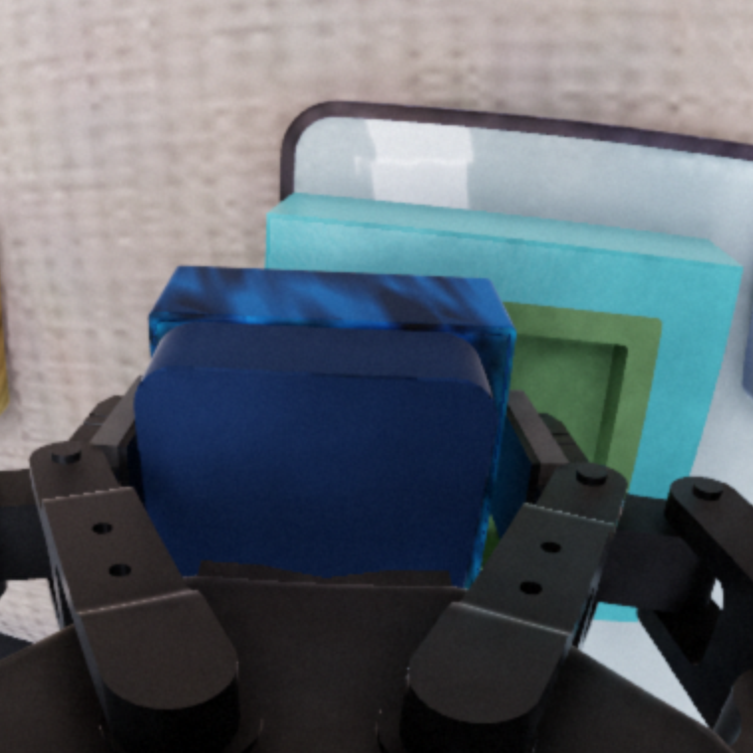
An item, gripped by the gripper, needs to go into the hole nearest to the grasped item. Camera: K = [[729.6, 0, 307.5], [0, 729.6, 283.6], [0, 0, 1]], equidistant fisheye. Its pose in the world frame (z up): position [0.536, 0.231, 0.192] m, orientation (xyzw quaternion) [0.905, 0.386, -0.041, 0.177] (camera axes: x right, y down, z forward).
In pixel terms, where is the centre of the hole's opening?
(471, 459)

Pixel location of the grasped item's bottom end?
(332, 408)

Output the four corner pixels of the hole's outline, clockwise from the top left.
(340, 312), (638, 347), (577, 577), (322, 546)

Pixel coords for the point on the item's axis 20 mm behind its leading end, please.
(331, 461)

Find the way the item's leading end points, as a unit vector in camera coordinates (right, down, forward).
[0.04, -0.38, 0.93]

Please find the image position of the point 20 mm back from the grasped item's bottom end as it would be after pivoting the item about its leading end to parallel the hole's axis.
(314, 452)

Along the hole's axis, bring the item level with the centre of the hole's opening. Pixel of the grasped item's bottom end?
(346, 375)

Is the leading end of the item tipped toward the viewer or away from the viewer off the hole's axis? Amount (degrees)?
toward, 4°

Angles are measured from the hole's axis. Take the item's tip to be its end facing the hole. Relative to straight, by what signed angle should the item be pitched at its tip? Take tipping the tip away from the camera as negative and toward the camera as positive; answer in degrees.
-4°

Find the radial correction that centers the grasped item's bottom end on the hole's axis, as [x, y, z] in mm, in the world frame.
[37.1, 8.1, 0.0]

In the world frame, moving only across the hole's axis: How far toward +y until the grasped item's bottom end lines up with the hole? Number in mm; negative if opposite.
8.1

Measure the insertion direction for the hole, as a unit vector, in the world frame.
[0.00, 0.00, -1.00]

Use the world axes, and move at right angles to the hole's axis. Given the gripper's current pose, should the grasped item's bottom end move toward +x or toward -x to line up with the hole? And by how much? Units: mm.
+x, 37.1 mm

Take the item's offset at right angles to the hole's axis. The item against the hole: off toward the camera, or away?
toward the camera

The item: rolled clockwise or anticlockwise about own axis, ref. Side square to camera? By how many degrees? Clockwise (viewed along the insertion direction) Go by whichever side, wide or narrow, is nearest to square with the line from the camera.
clockwise, 2°

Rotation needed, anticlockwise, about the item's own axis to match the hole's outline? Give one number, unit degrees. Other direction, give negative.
0

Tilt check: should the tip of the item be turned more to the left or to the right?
right
